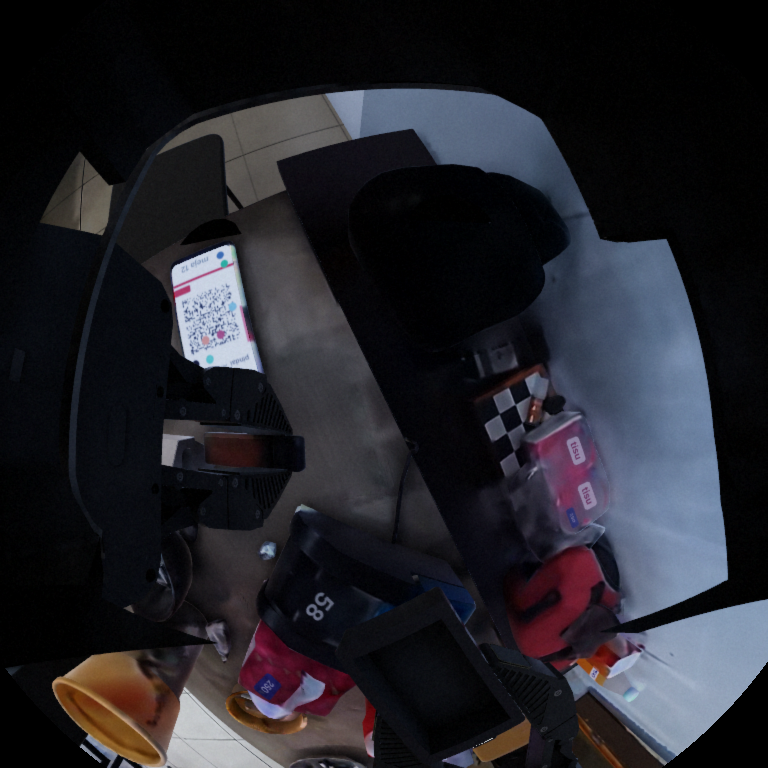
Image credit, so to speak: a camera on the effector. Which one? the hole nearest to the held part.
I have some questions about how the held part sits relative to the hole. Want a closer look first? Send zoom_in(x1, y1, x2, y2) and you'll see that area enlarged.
zoom_in(170, 360, 370, 560)
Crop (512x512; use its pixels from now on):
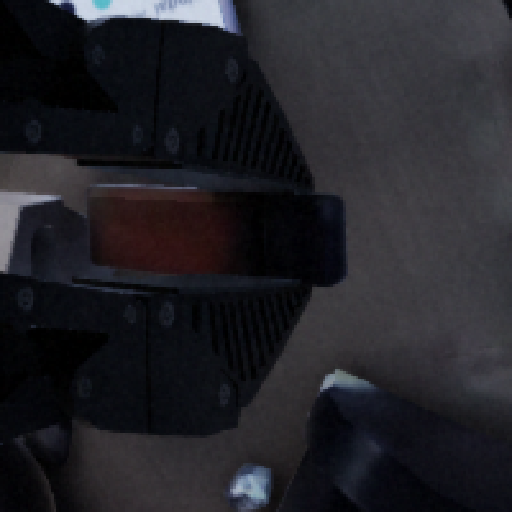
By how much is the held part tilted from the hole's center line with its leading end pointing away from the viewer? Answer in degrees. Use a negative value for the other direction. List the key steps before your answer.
If it were straight, the held part would be seen about 66° from end-on
It's seen about 46° from end-on
Its back end leans 66 - 46 = 20° toward the viewer, so its leading end points away from the viewer
=> 20
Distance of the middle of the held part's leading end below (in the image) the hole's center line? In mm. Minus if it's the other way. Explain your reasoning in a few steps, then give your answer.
Leading end at (94, 224), hole at (45, 280)
Gap along the axis ≈ 6.2 mm
Pushed straight in, it lands at (75, 223)
Its miss has a component of 60.3 px toward the top of the picture
Scale that way ≈ 3.6 px/mm
Offset = 60.3 / 3.6 = 16.8 mm
=> -16.8
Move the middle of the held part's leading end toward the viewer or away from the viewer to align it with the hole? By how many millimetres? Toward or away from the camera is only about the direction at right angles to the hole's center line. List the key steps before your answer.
Leading end at (94, 224), hole at (45, 280)
Gap along the axis ≈ 6.2 mm
Pushed straight in, it lands at (75, 223)
Its miss has a component of 27.5 px away from the viewer
Scale that way ≈ 1.51 px/mm
Offset = 27.5 / 1.51 = 18.2 mm
=> 18.2 mm toward
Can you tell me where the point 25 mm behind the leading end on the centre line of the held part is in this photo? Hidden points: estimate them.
(158, 230)
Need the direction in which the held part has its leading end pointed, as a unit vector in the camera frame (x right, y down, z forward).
[-0.97, 0.05, 0.23]
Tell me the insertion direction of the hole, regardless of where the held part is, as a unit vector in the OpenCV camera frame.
[-0.99, -0.04, -0.12]
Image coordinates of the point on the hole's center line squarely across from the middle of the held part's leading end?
(64, 282)
